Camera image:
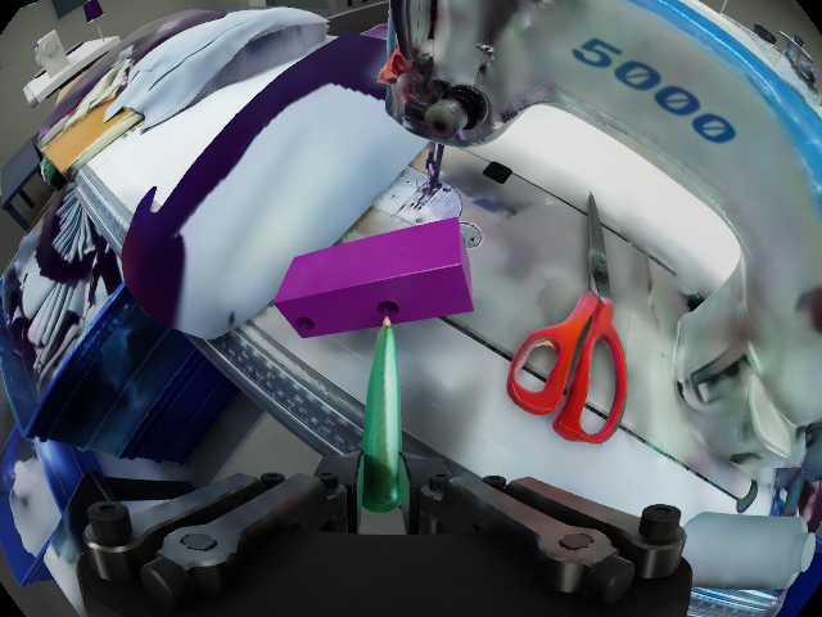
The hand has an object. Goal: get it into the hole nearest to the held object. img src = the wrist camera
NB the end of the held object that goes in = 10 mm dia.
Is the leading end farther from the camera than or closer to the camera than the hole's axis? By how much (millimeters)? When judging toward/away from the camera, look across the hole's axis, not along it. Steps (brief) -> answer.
Leading end at (386, 316), hole at (387, 308)
Gap along the axis ≈ 2.1 mm
Pushed straight in, it lands at (387, 313)
Its miss has a component of 4.8 px farther from the camera
Scale that way ≈ 1.29 px/mm
Offset = 4.8 / 1.29 = 3.7 mm
So: farther, 3.7 mm
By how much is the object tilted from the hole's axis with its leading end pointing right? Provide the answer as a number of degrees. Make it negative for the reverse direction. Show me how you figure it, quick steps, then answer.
Leading end at (386, 316)
50 mm back along its center line: (383, 410)
If it were straight, that would be at (374, 404)
The difference has a component of 9.3 px right
At about 2.29 px/mm, that's 9.3 / 2.29 = 4.1 mm
Its rear end leans asin(4.1 / 50) = 5° that way, so its leading end points left
So: -5
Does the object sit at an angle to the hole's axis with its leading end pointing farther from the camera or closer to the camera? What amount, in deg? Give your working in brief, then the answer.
Leading end at (386, 316)
50 mm back along its center line: (383, 410)
If it were straight, that would be at (374, 404)
The difference has a component of 6.0 px farther from the camera
At about 0.97 px/mm, that's 6.0 / 0.97 = 6.2 mm
Its rear end leans asin(6.2 / 50) = 7° that way, so its leading end points closer to the camera
So: closer, 7°
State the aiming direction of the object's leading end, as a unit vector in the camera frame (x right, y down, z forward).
[0.00, -0.82, 0.57]
